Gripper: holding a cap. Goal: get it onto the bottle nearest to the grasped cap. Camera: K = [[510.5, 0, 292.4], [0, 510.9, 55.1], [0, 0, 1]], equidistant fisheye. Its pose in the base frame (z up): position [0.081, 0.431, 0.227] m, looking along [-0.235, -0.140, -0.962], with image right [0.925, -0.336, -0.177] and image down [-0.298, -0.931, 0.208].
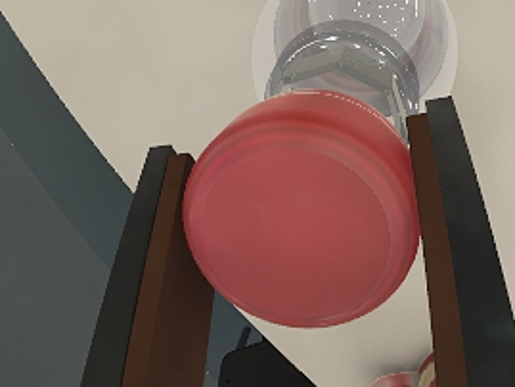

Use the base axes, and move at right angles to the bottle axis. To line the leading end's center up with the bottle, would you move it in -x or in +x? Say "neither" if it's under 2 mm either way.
+x

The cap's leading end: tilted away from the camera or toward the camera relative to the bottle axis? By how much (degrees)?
4.8° away

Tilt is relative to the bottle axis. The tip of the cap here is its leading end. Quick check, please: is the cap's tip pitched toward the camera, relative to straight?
No

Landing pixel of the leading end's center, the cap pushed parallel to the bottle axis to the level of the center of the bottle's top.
(324, 156)

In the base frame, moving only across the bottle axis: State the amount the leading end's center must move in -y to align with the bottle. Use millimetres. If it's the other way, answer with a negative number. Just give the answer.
-3.2

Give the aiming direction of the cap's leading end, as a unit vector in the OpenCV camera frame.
[0.19, -0.12, 0.97]

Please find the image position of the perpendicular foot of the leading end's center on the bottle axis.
(324, 165)

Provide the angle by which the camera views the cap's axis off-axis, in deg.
23.3

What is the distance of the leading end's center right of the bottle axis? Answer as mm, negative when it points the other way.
-0.4

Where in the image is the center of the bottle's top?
(332, 136)

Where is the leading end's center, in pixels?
(314, 187)

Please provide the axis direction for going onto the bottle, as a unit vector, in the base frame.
[0.00, 0.00, -1.00]

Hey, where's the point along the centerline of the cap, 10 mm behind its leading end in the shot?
(303, 213)

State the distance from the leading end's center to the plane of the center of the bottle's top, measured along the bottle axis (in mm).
12.5

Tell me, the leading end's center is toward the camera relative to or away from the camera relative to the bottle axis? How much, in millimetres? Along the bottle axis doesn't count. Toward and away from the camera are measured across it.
4.1 mm away

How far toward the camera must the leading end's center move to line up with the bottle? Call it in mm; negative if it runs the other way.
+4.1

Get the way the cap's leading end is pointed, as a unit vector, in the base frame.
[-0.01, -0.09, -1.00]

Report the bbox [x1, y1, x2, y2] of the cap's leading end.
[218, 87, 416, 273]

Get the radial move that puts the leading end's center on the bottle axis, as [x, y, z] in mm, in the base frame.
[2.7, 3.2, 0.0]
